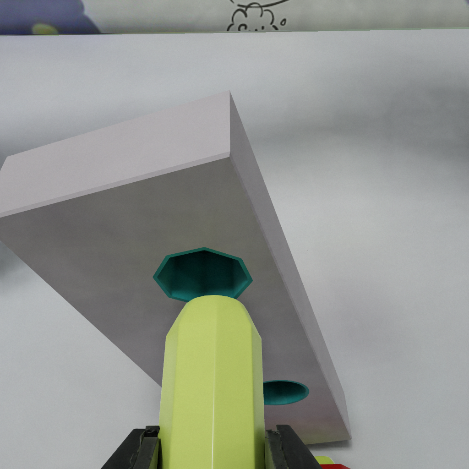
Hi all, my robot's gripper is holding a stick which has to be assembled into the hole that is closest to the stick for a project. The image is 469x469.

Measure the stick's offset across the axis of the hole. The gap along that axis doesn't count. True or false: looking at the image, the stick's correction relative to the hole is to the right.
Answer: False

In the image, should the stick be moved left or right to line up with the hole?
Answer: Left

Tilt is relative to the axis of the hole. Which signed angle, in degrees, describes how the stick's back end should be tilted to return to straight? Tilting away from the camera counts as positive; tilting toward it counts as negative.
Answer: -7.3°
